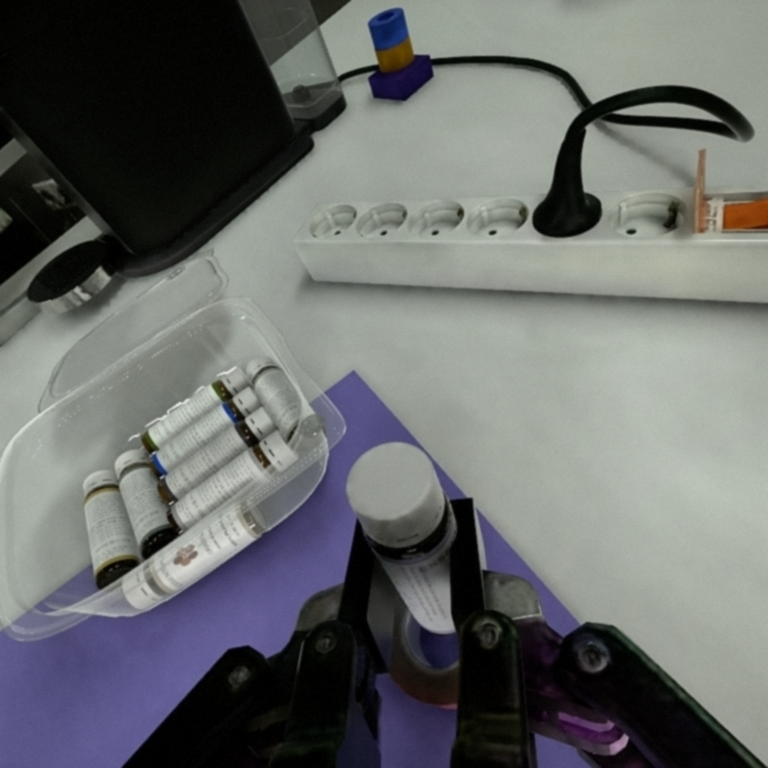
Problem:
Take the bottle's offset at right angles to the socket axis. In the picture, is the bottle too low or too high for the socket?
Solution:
It's too high in the picture.

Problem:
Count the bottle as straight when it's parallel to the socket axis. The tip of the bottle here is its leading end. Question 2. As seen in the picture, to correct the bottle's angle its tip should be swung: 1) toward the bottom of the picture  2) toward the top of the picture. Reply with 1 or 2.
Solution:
2

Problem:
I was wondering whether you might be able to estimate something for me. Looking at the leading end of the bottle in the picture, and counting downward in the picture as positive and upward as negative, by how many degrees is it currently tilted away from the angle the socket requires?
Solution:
+8.4°

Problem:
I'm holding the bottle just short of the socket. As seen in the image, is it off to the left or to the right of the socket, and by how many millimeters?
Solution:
To the right, 10.4 mm

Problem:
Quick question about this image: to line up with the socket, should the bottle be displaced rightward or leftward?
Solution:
It should be displaced leftward.

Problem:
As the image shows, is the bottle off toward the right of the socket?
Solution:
Yes

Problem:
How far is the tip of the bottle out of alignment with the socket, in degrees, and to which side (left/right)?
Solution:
2.2 degrees, left
